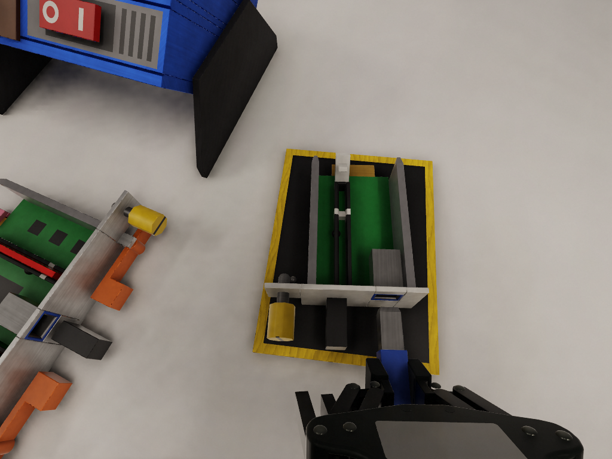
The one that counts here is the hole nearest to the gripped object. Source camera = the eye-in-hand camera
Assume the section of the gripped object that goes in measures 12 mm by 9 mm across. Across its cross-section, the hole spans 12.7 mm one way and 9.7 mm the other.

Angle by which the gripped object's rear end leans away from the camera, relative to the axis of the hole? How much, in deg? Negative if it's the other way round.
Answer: 0

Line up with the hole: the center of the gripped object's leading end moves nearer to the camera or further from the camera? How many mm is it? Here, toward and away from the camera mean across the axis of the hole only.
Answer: Hard to tell from this view: somewhere between 4 mm nearer and 6 mm further. I'd look again from closer, or from another side.

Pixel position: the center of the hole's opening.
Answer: [386, 297]

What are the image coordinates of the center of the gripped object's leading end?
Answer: [388, 308]

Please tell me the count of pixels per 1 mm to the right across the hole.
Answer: 1.7

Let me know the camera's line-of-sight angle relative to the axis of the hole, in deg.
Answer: 76 deg

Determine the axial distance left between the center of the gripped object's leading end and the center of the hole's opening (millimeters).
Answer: 7 mm

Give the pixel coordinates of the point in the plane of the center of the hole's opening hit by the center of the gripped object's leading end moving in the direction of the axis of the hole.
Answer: [387, 295]
